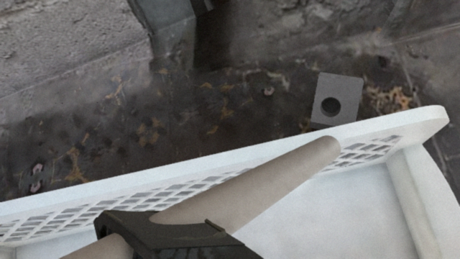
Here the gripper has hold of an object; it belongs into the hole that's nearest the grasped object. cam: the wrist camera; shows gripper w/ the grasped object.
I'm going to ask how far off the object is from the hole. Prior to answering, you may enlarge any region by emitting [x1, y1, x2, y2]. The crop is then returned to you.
[280, 100, 400, 220]
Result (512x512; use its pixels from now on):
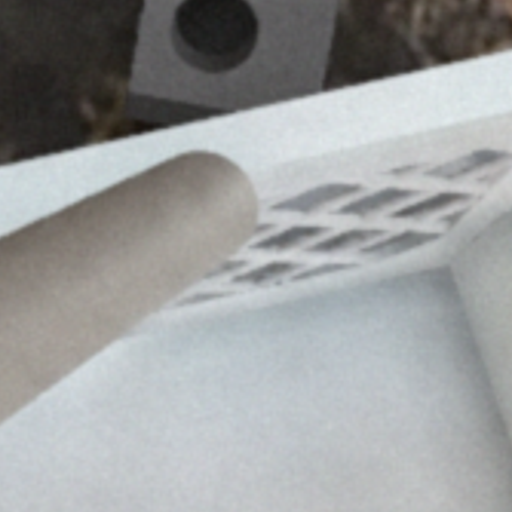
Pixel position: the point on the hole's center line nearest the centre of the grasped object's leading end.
[185, 183]
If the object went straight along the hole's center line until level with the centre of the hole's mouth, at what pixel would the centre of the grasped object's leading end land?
[225, 45]
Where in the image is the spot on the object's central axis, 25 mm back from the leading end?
[148, 238]
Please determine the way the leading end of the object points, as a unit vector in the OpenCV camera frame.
[0.48, -0.12, 0.87]
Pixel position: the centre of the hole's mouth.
[213, 30]
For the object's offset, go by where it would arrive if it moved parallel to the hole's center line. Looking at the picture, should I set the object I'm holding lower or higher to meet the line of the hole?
higher
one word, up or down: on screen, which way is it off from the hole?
down
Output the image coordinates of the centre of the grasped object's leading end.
[202, 206]
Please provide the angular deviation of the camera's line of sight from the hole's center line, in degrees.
10
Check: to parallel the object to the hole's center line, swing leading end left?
yes
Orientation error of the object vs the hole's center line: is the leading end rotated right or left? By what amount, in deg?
13 degrees right
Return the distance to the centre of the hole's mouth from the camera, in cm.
35.6 cm
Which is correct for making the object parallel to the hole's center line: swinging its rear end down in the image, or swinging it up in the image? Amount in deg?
5 degrees down
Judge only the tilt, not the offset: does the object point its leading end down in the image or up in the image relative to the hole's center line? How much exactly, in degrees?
5 degrees down
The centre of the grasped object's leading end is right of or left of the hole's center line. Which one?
right
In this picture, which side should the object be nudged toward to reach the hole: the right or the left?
It should be nudged toward the left.
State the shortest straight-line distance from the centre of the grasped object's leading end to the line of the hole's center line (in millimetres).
3.9
